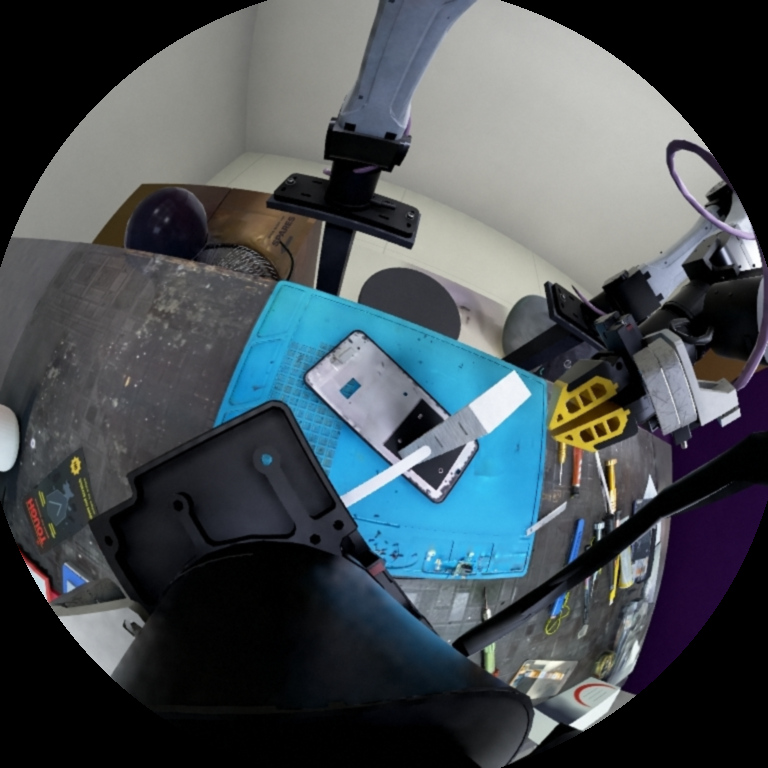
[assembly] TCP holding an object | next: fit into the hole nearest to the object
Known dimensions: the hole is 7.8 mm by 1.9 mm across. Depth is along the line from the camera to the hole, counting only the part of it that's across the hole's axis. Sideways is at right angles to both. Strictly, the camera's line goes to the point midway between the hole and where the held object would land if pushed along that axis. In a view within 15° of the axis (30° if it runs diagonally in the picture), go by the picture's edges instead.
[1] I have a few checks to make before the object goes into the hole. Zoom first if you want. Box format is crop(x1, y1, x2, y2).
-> crop(370, 410, 470, 510)
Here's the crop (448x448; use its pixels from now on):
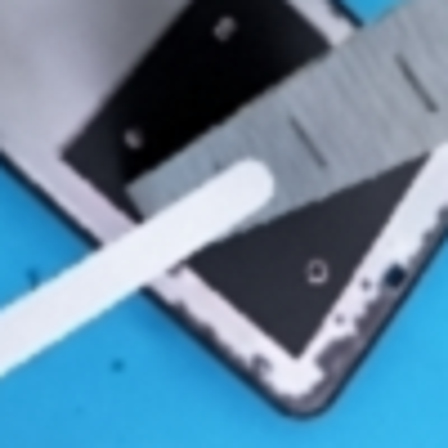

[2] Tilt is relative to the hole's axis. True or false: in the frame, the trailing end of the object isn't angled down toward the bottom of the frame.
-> True

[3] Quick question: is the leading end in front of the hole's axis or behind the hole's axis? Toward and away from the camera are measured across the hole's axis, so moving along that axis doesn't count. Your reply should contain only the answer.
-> behind

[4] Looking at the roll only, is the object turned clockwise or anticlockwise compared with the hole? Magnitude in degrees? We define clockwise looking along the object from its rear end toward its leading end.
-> Unclear from this view: probably between 25° clockwise and 16° anticlockwise. A closer look or another angle would help.

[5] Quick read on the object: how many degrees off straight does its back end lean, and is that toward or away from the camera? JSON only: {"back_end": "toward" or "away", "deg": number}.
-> {"back_end": "away", "deg": 3}

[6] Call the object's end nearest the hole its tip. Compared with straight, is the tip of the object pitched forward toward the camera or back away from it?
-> The tip is pitched forward toward the camera.

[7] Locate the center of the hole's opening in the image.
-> [306, 141]

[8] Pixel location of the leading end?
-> [268, 171]

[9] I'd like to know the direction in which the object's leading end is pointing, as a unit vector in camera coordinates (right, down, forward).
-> [0.83, -0.44, 0.34]

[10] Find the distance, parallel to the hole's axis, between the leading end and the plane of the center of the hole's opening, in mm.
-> 5.6 mm

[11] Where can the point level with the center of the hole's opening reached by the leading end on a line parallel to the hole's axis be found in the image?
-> [298, 149]

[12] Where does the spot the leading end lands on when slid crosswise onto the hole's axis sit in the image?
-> [276, 164]

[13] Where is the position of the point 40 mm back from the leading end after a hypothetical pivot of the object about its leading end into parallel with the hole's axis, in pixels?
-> [24, 339]
